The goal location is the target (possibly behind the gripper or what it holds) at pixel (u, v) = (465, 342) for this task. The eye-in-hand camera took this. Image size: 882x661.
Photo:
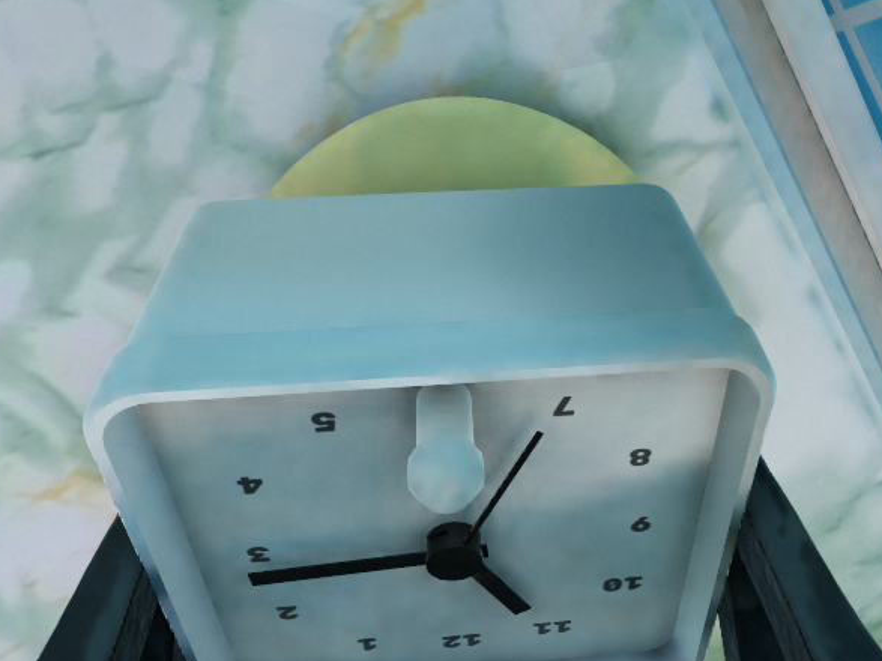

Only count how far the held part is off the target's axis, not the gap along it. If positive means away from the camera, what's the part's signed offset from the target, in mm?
-3.6 mm
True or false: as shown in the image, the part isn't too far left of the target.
False
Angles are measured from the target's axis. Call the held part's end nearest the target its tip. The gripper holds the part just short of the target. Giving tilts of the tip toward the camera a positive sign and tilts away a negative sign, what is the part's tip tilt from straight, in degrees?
+25.3°
